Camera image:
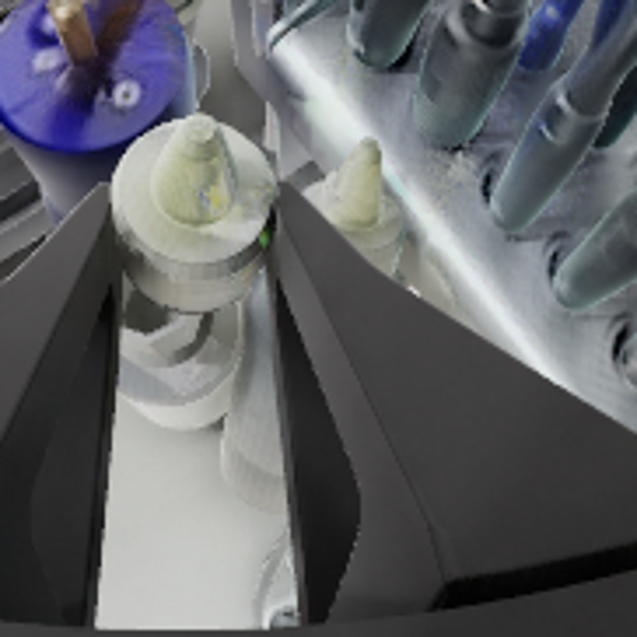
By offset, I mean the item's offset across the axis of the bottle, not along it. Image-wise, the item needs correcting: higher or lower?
Lower

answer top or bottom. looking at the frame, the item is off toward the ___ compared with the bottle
top

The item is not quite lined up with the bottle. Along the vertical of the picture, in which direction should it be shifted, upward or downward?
Downward

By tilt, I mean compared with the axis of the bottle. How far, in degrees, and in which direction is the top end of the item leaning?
6° to the right

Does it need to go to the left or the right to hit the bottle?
left

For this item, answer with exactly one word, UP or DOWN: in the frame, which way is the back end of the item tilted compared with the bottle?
UP

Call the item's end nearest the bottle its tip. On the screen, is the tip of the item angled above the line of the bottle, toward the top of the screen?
No

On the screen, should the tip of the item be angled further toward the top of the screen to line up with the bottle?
Yes
